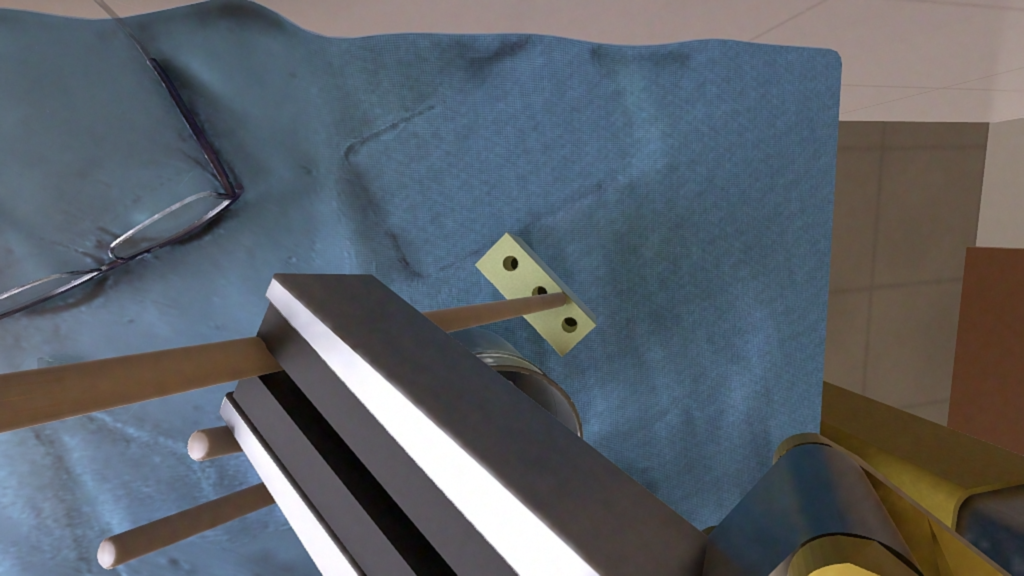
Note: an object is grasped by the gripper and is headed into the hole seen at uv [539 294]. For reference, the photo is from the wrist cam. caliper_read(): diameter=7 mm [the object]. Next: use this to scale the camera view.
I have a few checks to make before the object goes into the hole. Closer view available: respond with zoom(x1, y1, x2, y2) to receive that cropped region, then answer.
zoom(530, 240, 630, 340)
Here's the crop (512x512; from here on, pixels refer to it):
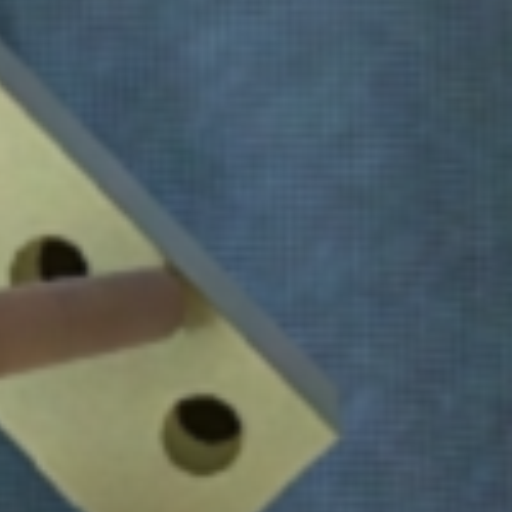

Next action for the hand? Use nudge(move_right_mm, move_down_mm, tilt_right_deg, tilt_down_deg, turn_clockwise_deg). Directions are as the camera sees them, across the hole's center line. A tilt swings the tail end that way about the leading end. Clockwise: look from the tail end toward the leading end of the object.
nudge(-9.7, -2.4, 16, 0, 0)
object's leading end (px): [152, 304]
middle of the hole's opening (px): [49, 276]
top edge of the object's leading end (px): [153, 266]
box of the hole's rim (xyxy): [9, 235, 90, 317]
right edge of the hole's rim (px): [90, 277]
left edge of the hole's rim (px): [8, 276]
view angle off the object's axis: 21°

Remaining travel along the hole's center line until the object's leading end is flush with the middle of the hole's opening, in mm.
Can't tell exactly when looking along the axis: about 0 to 19 mm. A side view would help.
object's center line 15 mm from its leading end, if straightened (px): [139, 318]
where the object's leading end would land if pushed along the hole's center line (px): [154, 303]
